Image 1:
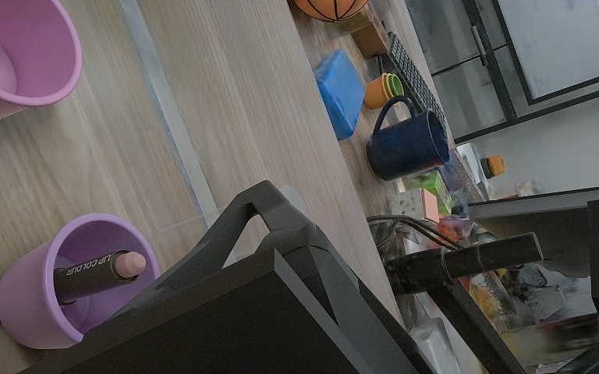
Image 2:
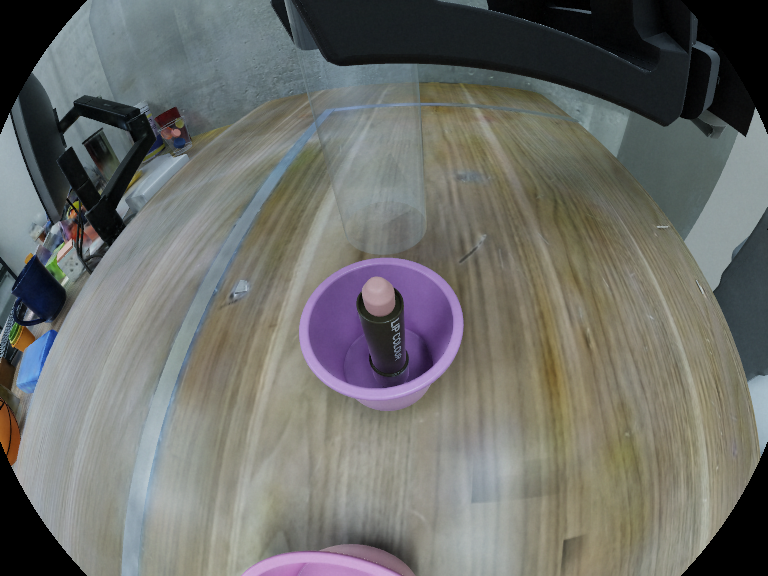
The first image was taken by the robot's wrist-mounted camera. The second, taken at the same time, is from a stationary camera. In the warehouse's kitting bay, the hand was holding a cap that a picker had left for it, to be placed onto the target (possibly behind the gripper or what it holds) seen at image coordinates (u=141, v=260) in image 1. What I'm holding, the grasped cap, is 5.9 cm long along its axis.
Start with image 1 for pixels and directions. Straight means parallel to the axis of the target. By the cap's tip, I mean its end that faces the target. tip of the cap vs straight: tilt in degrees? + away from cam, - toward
-2°
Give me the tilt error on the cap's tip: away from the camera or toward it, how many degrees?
Toward the camera, 2°
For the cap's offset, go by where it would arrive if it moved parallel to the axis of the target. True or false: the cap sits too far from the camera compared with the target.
False
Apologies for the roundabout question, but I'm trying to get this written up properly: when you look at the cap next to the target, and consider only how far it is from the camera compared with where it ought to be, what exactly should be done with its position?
Move it farther from the camera
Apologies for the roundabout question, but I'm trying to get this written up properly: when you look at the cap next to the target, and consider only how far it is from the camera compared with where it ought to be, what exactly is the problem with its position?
It's too close to the camera
